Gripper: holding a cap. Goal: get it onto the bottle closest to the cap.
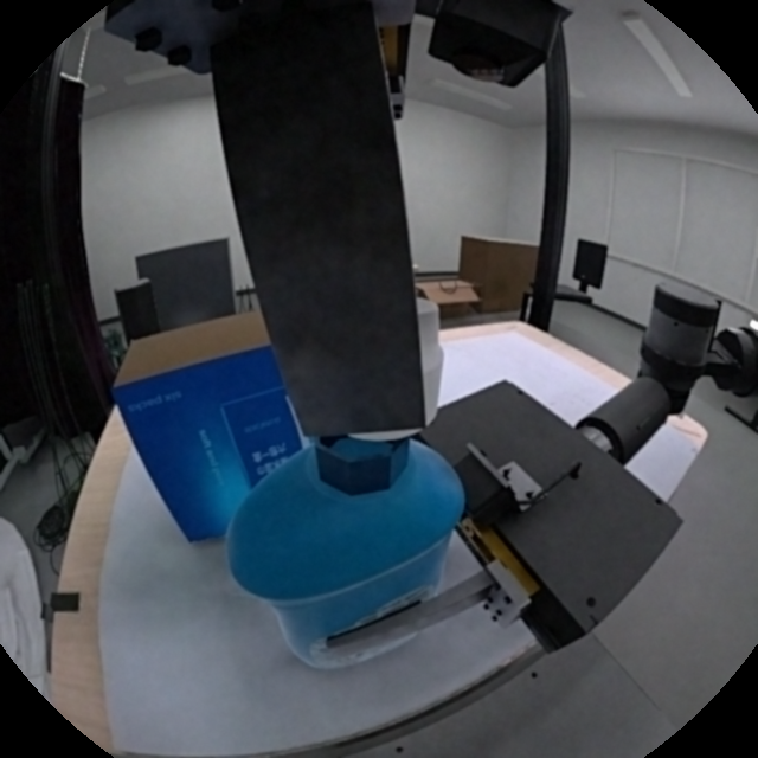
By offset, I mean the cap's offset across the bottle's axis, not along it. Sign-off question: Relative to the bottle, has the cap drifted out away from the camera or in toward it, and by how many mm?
Out away from the camera, 5.4 mm
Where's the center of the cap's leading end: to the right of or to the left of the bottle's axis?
Right
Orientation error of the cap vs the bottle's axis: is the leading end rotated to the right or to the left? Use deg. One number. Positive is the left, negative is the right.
-1
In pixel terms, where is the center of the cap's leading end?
(379, 402)
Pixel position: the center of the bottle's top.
(359, 427)
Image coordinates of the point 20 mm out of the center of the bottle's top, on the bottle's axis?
(358, 358)
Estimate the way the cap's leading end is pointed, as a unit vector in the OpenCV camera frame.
[0.01, 0.87, 0.49]
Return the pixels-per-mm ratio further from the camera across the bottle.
2.3
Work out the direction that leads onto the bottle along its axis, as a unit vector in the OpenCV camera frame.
[-0.01, 0.87, 0.49]
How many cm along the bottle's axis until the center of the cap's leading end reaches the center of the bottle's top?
0.43 cm
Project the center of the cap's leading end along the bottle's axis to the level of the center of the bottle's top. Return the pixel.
(378, 415)
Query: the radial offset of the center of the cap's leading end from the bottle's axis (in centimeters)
0.75 cm
